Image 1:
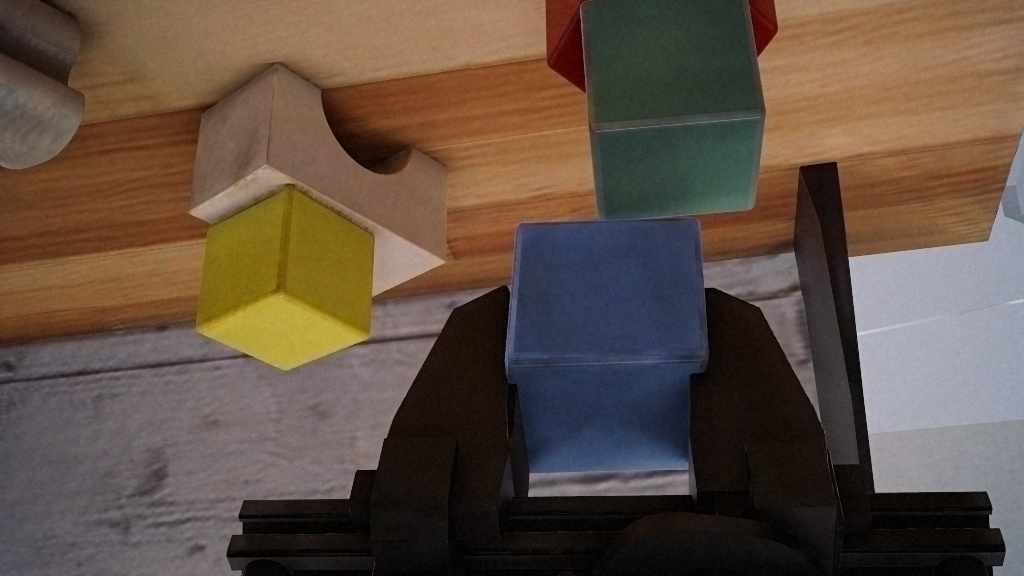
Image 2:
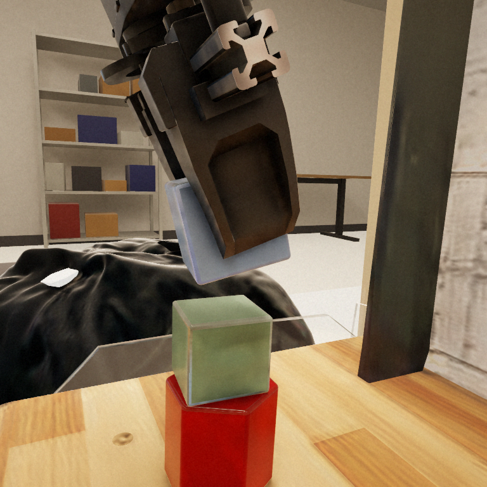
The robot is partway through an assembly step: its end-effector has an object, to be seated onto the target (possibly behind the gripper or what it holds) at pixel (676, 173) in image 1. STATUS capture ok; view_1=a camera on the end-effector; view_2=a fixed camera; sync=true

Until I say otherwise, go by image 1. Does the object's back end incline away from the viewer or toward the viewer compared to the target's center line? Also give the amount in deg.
14 degrees toward
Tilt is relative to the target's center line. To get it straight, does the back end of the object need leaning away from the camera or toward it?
Away from the camera
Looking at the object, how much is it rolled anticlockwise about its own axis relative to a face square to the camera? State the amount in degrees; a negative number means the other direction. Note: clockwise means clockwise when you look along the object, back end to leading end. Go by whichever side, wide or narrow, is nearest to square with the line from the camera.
-4
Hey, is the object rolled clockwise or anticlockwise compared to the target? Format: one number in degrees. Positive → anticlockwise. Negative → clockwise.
-3
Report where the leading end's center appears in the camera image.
(605, 279)
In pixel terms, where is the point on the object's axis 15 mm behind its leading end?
(611, 348)
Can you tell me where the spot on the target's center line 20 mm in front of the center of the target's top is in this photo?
(687, 273)
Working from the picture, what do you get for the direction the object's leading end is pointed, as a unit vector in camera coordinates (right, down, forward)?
[0.00, -0.73, 0.68]
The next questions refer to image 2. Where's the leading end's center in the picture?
(233, 262)
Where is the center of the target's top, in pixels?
(219, 307)
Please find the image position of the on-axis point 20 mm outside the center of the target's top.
(220, 253)
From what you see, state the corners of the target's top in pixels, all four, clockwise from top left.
(172, 299), (244, 293), (273, 317), (187, 326)
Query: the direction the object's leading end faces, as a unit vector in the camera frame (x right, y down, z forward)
[0.21, 0.95, 0.23]
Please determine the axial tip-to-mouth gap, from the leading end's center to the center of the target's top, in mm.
20
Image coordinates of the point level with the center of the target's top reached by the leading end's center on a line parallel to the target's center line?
(232, 320)
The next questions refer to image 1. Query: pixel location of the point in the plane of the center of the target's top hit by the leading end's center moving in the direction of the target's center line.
(598, 181)
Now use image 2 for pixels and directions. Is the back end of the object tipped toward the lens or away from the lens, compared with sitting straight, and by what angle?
Toward the lens, 4°
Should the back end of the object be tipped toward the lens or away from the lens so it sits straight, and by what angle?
Away from the lens, 4°
